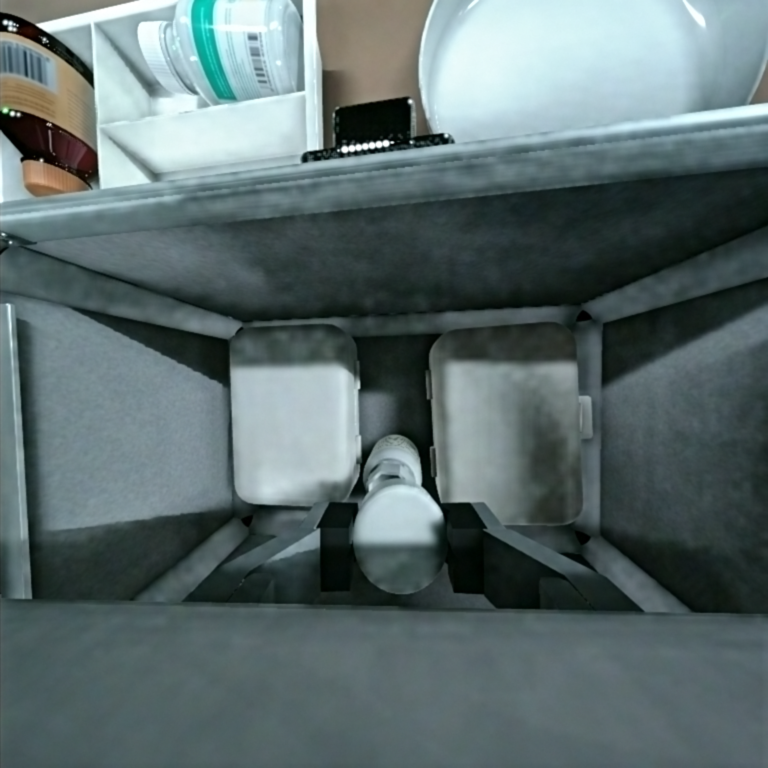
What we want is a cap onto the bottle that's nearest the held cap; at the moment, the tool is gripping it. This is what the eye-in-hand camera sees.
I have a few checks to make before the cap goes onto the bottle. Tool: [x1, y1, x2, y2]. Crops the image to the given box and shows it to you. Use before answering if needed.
[300, 420, 470, 590]
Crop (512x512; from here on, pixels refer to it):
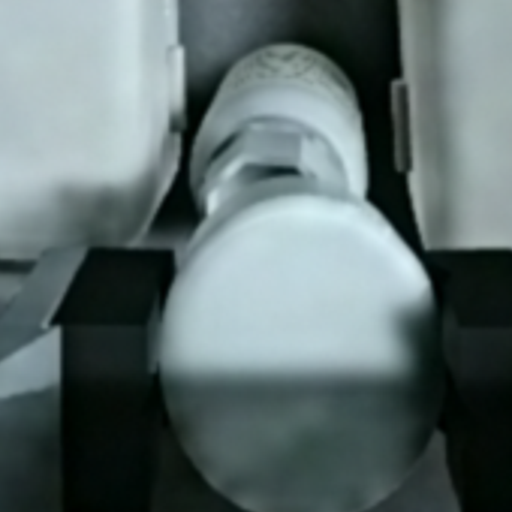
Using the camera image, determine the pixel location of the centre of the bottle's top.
(268, 226)
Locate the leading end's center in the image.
(295, 306)
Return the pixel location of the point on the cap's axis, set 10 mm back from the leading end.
(300, 338)
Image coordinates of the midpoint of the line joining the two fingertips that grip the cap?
(298, 301)
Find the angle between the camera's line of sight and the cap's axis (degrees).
17°
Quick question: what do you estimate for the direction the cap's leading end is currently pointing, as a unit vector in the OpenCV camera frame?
[0.01, 0.24, 0.97]
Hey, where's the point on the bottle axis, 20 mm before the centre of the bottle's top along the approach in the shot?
(255, 304)
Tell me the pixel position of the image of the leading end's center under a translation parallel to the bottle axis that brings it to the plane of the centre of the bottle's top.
(303, 203)
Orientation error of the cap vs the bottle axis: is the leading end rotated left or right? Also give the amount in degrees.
left, 4°
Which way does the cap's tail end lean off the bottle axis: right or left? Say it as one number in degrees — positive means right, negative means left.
+4
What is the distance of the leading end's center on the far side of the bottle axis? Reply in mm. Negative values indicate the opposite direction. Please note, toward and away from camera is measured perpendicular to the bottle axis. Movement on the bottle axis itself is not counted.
-4.6
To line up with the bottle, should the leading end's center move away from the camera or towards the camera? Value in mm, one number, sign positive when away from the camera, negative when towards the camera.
+4.6
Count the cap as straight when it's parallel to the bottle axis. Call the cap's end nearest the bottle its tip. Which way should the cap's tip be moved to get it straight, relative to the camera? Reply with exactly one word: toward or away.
toward
